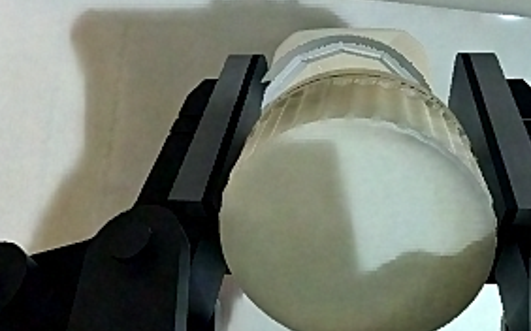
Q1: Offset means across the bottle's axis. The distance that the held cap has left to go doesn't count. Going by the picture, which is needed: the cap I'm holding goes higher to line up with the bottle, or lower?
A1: higher
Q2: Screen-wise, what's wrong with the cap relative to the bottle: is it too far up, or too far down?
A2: It's too far down on the screen.
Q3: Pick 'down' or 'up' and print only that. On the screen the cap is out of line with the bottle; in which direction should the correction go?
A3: up
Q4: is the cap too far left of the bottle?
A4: no
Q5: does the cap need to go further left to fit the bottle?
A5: yes
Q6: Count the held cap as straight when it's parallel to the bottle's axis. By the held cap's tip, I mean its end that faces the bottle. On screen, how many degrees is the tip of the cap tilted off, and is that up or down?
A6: 18.0°, up
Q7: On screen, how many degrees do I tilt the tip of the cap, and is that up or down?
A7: 18.0°, down
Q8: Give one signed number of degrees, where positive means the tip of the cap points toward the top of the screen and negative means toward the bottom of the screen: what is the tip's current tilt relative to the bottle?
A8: 18.0
